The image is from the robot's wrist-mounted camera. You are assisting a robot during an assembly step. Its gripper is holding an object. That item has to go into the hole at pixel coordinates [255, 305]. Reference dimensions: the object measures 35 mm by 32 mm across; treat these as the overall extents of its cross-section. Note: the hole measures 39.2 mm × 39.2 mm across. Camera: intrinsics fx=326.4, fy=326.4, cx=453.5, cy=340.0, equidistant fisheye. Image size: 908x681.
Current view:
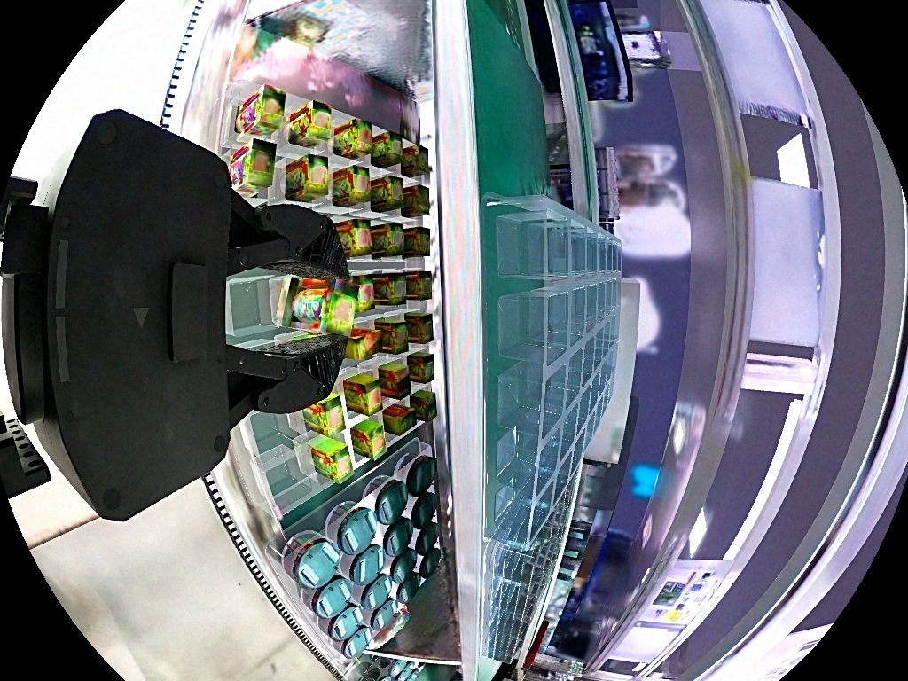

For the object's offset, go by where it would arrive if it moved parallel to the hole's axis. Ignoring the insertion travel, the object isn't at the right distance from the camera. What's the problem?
It's too far from the camera.

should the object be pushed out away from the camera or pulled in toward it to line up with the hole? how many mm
pulled in toward the camera, 22 mm

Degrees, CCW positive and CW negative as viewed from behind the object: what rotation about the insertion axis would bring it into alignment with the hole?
20°
